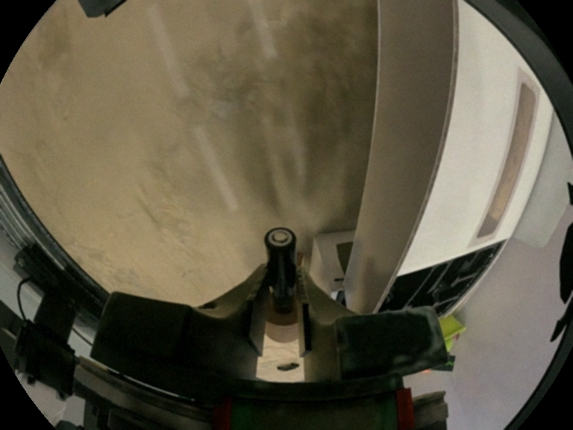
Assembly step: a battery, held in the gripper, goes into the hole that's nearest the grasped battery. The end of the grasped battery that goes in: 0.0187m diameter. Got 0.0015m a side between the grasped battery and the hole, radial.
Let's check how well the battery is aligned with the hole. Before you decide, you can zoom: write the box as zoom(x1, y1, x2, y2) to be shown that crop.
zoom(230, 220, 330, 320)
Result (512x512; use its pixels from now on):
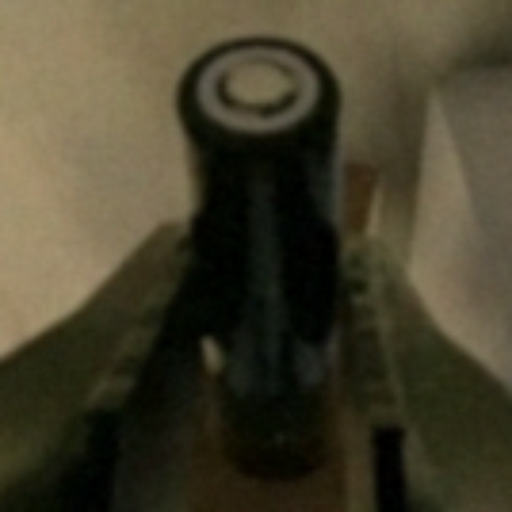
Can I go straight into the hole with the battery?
Yes. It's lined up and straight, so push it straight in.
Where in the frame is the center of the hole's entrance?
(276, 420)
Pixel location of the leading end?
(274, 397)
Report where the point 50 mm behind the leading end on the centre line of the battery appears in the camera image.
(263, 180)
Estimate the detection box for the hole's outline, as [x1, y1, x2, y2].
[207, 363, 345, 481]
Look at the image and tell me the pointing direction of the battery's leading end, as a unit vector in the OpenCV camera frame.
[0.01, 0.79, 0.61]
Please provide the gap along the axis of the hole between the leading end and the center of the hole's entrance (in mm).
6 mm
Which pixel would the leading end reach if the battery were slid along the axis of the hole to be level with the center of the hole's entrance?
(274, 417)
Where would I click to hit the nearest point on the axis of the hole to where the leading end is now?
(275, 400)
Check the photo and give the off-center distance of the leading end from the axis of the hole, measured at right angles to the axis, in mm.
1 mm
